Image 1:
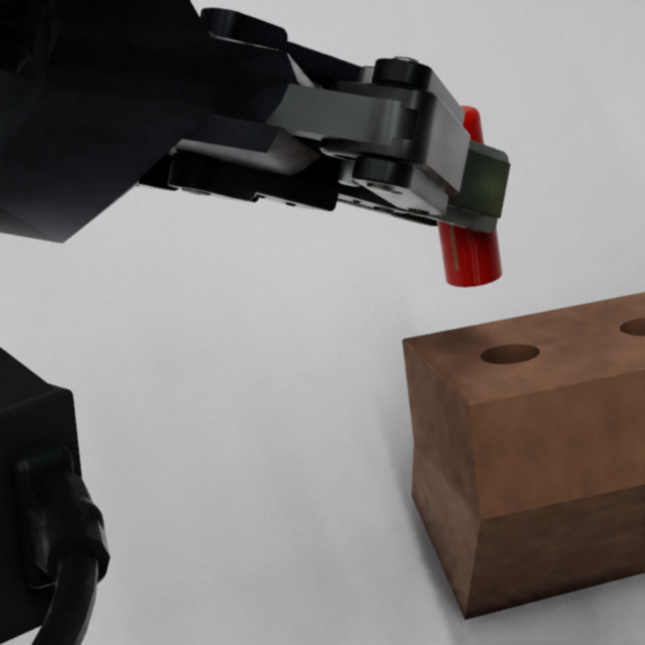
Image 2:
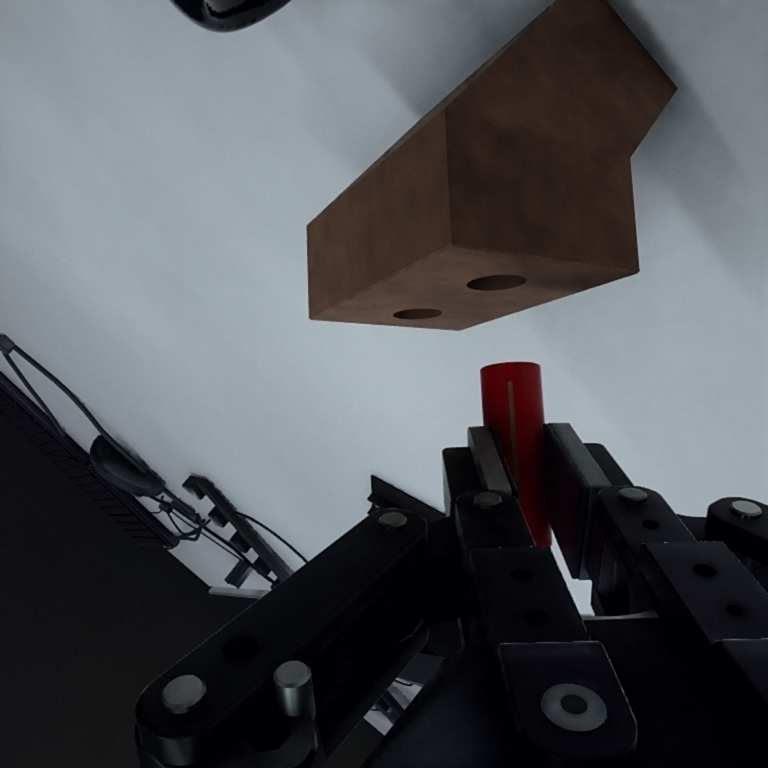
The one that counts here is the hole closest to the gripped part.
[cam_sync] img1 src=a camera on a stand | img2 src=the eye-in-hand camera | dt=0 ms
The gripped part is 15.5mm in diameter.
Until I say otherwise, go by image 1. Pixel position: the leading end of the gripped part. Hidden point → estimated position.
[474, 277]
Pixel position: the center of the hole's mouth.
[509, 354]
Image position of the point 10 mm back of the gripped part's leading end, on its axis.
[469, 242]
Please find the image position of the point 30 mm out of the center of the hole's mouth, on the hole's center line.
[500, 250]
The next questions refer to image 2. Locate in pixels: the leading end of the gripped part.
[510, 367]
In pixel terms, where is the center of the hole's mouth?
[496, 283]
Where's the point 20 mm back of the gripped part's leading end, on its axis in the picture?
[515, 444]
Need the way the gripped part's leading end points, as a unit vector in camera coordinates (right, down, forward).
[-0.03, -0.98, 0.17]
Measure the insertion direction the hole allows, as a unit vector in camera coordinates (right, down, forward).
[-0.04, -0.99, 0.11]
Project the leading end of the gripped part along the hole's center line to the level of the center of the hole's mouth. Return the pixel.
[504, 272]
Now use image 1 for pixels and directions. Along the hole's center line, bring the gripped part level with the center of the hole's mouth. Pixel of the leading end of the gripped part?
[483, 365]
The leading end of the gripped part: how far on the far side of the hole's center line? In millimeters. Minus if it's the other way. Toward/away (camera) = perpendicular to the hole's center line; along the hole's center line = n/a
-7.6
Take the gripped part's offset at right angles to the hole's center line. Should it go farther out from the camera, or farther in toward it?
Farther out from the camera, 7.6 mm.
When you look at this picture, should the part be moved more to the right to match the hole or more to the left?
right
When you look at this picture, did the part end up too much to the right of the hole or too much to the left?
left
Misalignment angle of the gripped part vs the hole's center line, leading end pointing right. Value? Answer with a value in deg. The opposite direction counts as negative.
+2.2
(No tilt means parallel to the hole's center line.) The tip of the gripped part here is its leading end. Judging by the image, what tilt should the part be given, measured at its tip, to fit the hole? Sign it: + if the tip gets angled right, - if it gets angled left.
-2.2°
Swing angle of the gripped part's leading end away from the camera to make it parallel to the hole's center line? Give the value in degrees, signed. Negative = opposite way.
-2.7
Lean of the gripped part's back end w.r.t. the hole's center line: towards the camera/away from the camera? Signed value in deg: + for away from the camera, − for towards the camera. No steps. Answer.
-2.7
